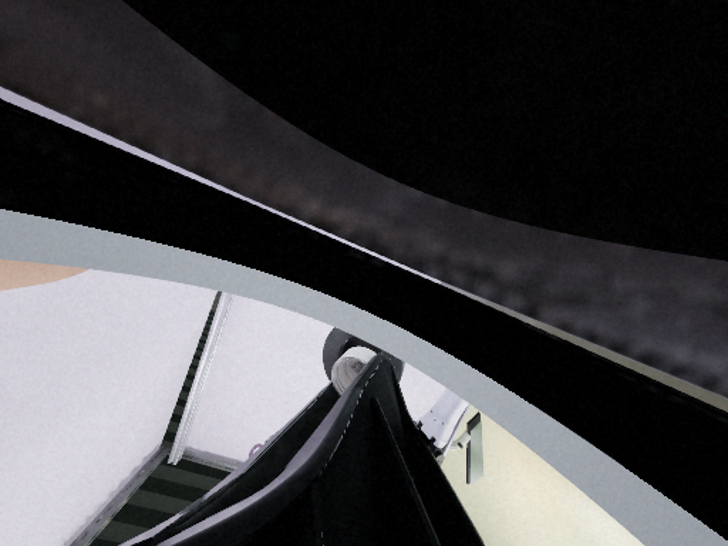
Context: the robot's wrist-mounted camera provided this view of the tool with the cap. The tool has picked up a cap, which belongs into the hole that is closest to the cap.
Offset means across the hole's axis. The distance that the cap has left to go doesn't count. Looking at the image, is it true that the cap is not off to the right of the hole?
No

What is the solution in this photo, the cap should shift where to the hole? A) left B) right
A

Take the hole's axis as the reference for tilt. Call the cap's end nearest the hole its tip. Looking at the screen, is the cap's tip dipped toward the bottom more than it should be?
No

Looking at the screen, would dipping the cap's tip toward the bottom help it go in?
Yes
